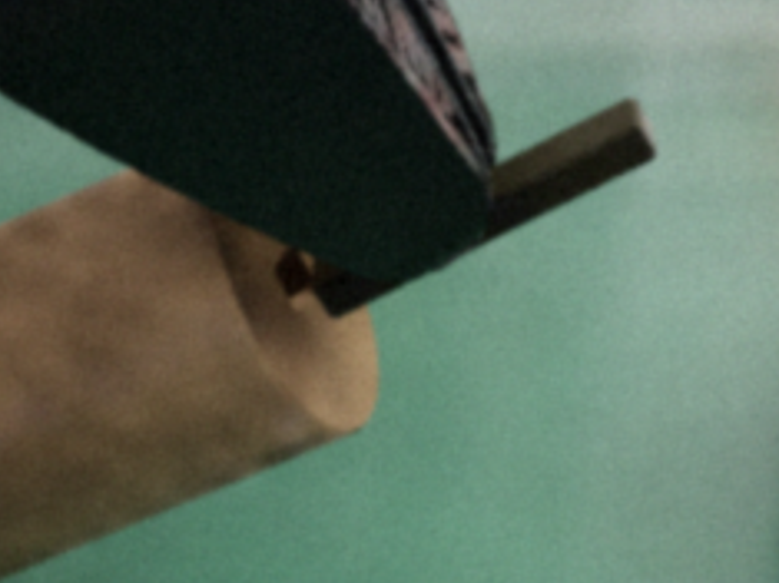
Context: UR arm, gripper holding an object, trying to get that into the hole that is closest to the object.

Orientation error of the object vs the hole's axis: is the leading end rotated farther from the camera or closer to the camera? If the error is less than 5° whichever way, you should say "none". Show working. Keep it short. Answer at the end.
If it were straight, the object would be seen about 69° from end-on
It's seen about 77° from end-on
Its tail end leans 77 - 69 = 8° farther from the camera, so its leading end points closer to the camera
Answer: Closer
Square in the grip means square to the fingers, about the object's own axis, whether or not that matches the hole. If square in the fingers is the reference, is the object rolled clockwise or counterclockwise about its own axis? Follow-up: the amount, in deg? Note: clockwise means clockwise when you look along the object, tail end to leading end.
Counterclockwise, 10°
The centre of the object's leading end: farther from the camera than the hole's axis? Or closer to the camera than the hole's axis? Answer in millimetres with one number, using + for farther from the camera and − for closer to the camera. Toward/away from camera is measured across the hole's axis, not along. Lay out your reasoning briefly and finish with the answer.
Leading end at (321, 290), hole at (295, 277)
Gap along the axis ≈ 3.1 mm
Pushed straight in, it lands at (288, 303)
Its miss has a component of 16.7 px closer to the camera
Scale that way ≈ 4.54 px/mm
Offset = 16.7 / 4.54 = 3.7 mm
Answer: -3.7
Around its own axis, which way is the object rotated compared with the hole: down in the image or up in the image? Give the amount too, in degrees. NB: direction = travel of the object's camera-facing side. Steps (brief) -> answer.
Across its leading end, its midline runs from (310, 273) to (331, 306)
Matched to the hole, that would run from (310, 271) to (331, 308)
So it's rolled about 12° down in the image
Answer: Down, 12°
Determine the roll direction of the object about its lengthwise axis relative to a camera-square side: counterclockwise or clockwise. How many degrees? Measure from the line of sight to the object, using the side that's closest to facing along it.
Counterclockwise, 25°
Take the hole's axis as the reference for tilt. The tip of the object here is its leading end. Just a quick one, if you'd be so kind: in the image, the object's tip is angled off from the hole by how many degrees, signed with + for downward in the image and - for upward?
+4°
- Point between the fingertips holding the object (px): (458, 236)
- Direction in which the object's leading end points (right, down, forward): [-0.89, 0.45, 0.07]
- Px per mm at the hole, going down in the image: 12.1
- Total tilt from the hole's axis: 9°
